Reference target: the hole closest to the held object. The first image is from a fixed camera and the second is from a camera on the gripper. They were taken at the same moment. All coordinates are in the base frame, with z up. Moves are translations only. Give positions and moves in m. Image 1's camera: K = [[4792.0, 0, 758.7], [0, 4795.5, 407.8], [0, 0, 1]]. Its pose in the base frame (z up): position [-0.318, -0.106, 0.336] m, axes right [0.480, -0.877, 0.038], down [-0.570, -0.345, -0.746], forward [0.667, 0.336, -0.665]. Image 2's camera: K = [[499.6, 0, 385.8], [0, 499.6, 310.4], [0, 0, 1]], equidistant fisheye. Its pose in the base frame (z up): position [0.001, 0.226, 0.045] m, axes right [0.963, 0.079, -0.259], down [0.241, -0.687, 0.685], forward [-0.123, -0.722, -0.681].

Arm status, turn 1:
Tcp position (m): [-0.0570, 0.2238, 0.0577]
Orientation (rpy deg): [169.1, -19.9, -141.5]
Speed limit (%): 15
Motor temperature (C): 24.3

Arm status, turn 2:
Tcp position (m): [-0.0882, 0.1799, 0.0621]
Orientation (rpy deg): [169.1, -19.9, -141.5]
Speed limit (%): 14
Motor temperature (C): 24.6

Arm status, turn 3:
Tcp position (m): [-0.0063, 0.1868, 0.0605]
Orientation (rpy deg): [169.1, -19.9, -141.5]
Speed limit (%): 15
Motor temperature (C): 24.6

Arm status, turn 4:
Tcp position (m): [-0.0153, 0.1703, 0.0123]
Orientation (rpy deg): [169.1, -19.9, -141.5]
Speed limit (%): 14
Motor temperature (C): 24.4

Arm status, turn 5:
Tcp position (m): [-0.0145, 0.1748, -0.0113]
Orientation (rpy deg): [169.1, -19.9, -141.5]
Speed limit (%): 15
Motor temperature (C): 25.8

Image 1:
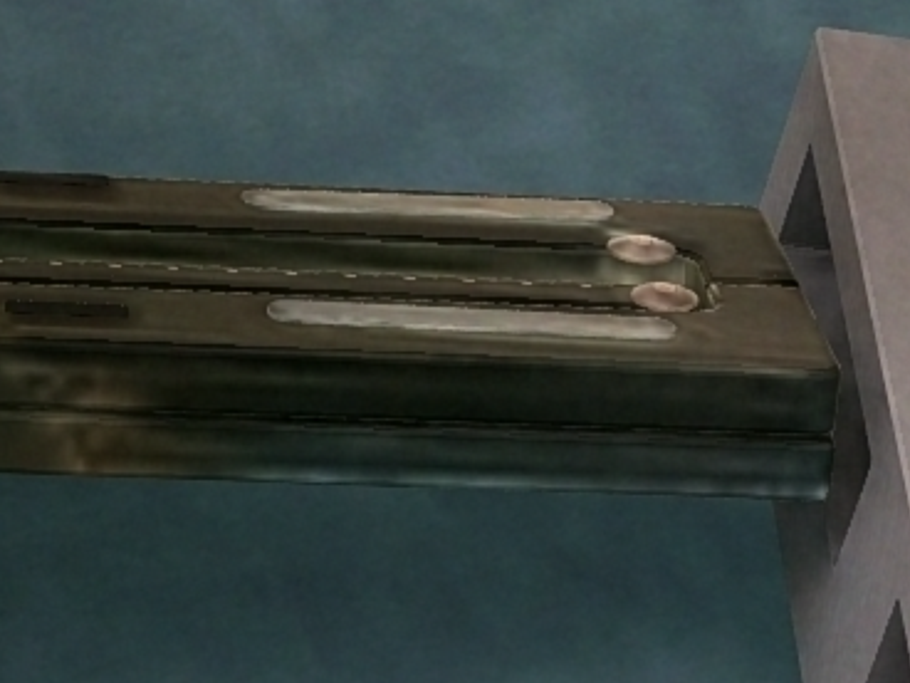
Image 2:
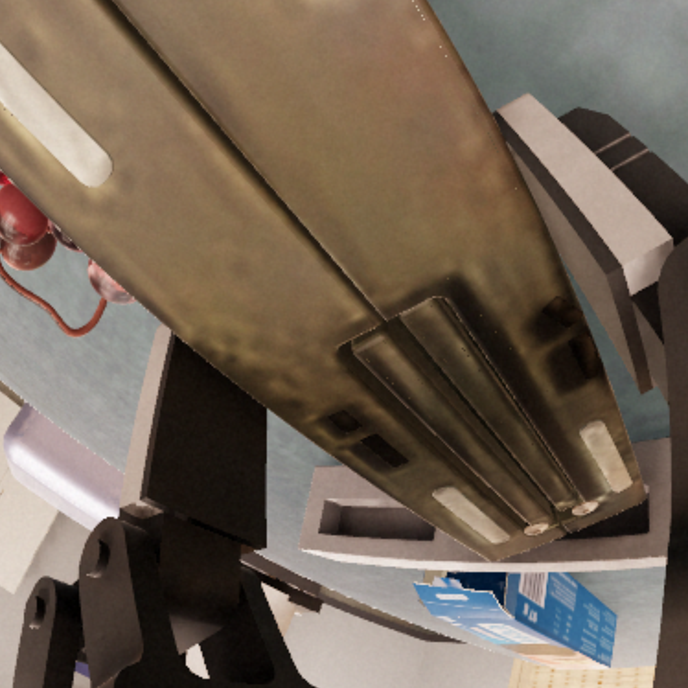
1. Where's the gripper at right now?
[-0.0145, 0.1748, -0.0113]
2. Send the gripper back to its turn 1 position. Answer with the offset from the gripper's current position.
[-0.0425, 0.0490, 0.0690]
